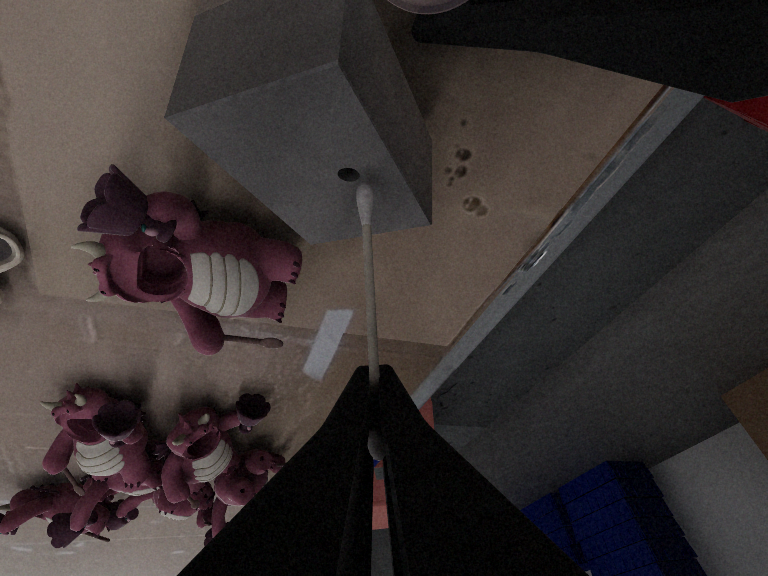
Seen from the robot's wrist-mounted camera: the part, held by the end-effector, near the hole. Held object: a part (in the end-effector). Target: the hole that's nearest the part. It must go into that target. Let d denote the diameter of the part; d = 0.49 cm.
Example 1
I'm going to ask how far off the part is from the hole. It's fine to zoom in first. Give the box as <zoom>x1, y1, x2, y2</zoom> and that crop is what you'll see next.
<zoom>270, 120, 440, 290</zoom>
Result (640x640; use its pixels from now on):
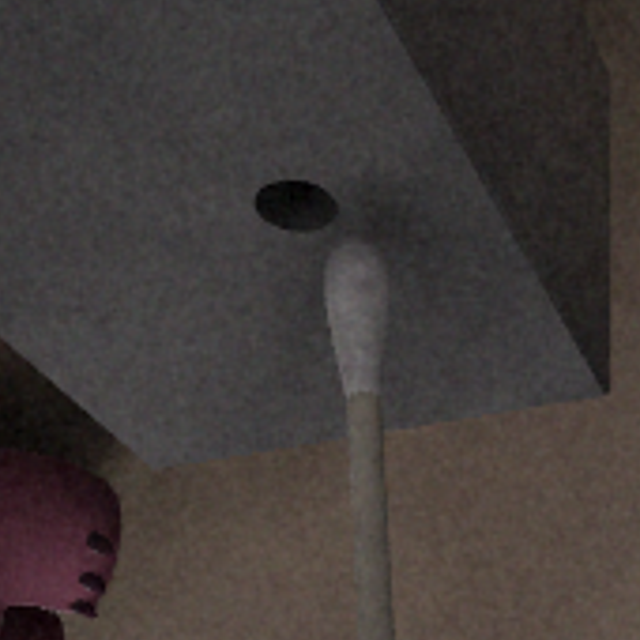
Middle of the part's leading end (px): [355, 234]
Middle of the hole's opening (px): [296, 206]
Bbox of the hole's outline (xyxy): [253, 180, 337, 231]
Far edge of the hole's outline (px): [294, 231]
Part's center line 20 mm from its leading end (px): [368, 474]
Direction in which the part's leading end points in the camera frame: [-0.06, -0.93, 0.35]
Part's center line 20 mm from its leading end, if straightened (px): [338, 471]
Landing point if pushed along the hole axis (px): [356, 221]
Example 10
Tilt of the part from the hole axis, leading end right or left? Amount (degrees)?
6° left
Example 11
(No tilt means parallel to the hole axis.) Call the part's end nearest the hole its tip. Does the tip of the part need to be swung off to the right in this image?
Yes.
